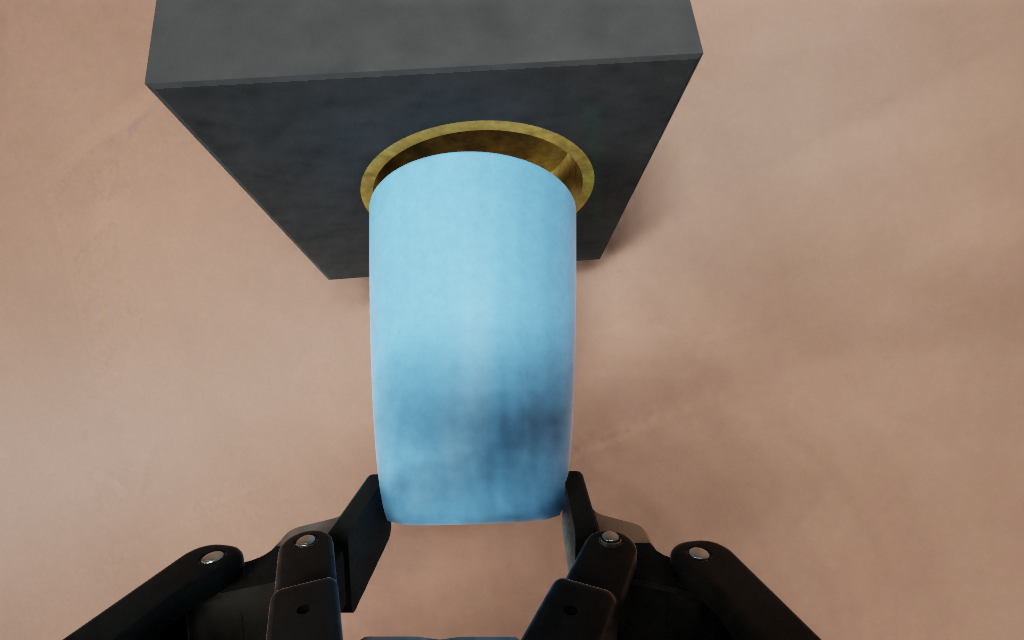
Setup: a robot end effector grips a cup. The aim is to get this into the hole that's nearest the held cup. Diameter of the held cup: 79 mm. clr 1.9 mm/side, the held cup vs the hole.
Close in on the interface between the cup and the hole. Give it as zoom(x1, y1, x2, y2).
zoom(160, 10, 750, 600)
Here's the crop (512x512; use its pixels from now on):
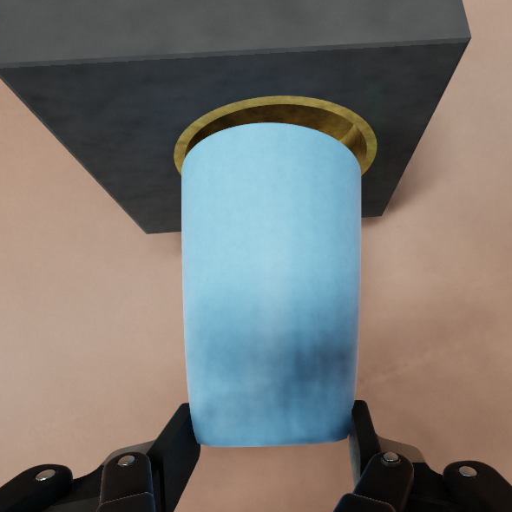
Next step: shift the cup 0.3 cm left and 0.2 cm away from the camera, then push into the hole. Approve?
Not yet. That move goes the wrong way. Tilt the cup's back end 3.8° right and 4.6° away from the camera, pivoting on its leading end. Shift the cup 0.3 cm right and 0.2 cm away from the camera. Then slide it straight in.
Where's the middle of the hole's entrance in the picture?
[277, 162]
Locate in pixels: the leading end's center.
[272, 181]
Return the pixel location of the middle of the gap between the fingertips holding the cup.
[275, 421]
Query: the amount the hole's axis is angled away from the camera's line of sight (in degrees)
59.5
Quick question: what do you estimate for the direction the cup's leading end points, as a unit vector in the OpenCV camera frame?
[-0.03, -0.93, 0.36]
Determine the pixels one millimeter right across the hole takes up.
2.2
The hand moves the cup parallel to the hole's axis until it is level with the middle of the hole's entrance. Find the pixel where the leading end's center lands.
[271, 160]
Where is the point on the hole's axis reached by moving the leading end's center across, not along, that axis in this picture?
[279, 183]
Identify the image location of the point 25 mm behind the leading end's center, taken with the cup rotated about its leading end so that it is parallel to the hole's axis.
[276, 233]
